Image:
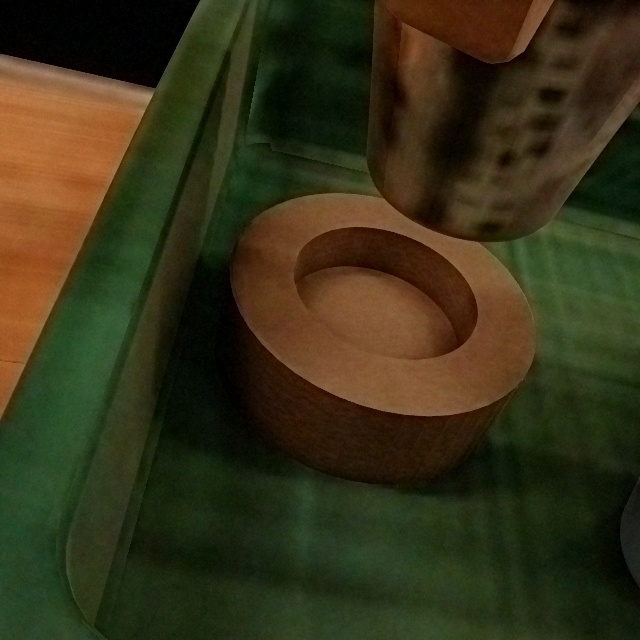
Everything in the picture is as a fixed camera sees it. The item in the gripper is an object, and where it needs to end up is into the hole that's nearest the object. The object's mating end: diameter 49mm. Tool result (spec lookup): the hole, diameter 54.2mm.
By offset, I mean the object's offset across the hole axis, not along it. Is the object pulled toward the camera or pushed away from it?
pulled
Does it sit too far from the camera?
No.
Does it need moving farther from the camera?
Yes.
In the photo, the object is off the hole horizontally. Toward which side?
The right side
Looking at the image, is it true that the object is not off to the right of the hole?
No
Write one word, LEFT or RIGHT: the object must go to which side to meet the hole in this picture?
LEFT
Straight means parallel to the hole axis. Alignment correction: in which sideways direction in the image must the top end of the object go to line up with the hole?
Right
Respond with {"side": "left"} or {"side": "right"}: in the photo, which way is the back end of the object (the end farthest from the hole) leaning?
{"side": "left"}
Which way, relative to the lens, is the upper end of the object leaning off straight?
Toward the lens
